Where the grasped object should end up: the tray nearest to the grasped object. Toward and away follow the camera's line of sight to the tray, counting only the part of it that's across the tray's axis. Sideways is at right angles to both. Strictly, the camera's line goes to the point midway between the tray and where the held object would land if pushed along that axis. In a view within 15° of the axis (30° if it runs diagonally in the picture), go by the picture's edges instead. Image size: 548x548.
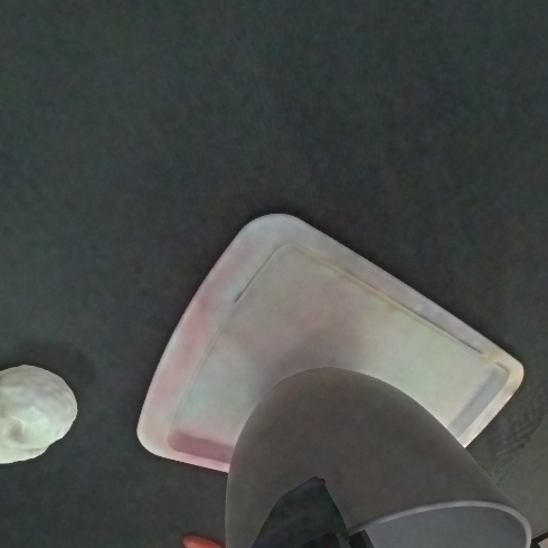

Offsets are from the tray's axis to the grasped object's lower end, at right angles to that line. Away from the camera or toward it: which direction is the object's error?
Toward the camera.

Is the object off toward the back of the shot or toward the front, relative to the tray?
Toward the front

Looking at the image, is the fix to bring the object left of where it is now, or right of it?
The fix is to bring it right.
